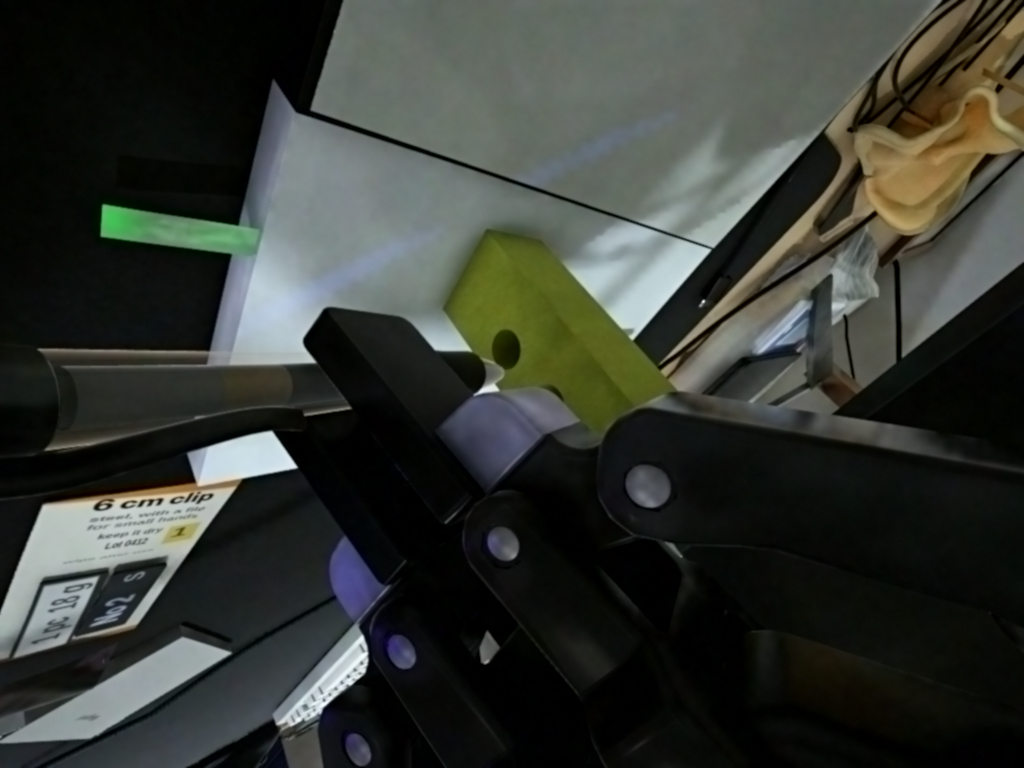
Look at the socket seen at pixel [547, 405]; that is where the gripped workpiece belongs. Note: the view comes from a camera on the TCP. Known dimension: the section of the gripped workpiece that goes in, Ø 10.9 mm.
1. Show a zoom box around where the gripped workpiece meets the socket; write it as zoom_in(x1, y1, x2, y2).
zoom_in(410, 300, 610, 500)
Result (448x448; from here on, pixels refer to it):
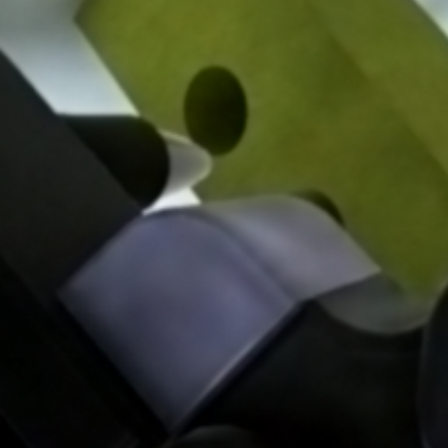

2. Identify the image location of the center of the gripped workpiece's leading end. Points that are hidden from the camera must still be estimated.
[198, 163]

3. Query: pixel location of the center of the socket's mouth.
[307, 236]

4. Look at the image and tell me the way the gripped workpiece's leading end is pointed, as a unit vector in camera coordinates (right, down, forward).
[0.42, -0.04, 0.91]

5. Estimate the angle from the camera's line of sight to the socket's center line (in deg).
40 deg

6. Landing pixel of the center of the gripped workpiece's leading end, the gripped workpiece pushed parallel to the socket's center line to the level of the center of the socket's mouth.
[274, 157]

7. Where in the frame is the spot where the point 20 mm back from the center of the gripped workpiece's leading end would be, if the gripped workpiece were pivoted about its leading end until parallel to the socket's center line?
[70, 173]

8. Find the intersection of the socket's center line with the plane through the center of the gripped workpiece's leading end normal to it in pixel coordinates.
[232, 248]

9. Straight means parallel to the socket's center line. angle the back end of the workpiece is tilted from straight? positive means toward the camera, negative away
+19°

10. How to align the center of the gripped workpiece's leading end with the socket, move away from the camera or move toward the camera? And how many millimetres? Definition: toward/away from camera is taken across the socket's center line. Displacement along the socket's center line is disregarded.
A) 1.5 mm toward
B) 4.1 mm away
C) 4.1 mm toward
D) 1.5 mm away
C
